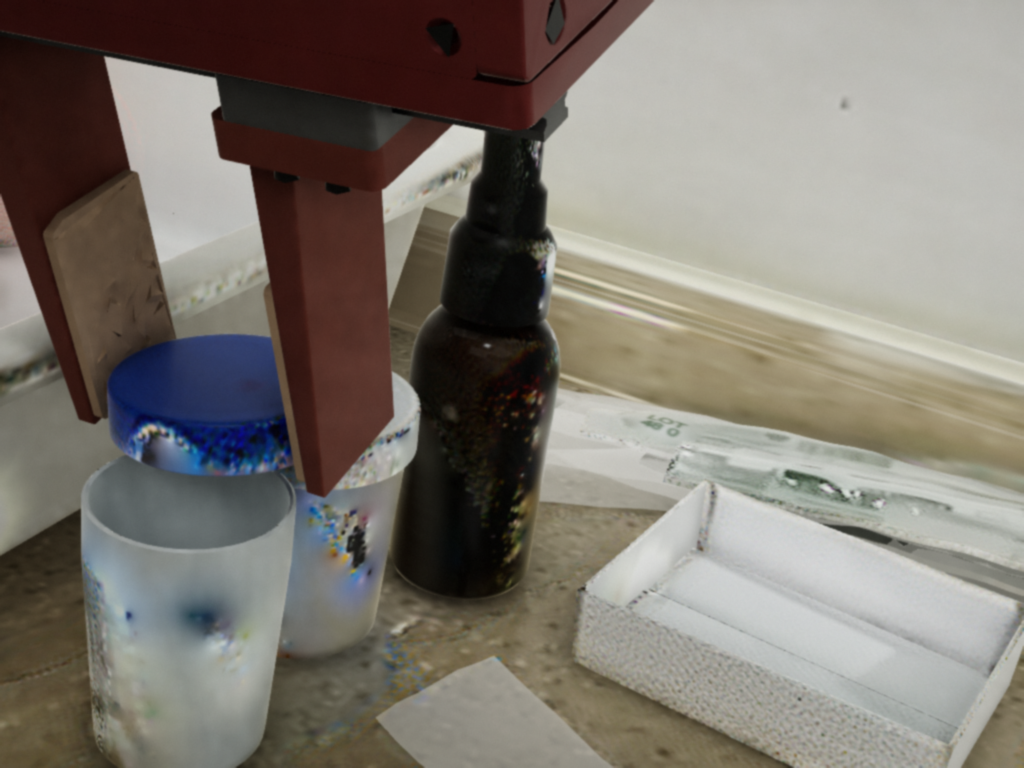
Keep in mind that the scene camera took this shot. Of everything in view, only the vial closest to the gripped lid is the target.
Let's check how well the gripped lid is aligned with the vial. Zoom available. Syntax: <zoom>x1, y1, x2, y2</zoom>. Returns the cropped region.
<zoom>0, 280, 450, 730</zoom>
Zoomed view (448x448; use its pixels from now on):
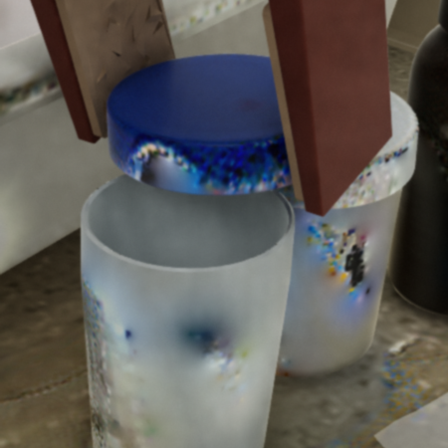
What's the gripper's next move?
Swing the gripped lid's top 4° to the right and 2° nearer to the camera, pivoting on its bottom. Move the gripped lid 5.7 mm to the left and 7.9 mm nearer to the camera. Then guide it straight on.
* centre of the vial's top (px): (189, 213)
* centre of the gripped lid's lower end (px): (226, 143)
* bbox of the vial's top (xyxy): [80, 163, 295, 270]
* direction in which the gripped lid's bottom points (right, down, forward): [-0.06, 0.91, 0.40]
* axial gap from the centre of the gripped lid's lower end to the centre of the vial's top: 9.8 mm
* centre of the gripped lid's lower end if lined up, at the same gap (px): (192, 163)
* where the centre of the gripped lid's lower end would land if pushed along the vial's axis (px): (223, 191)
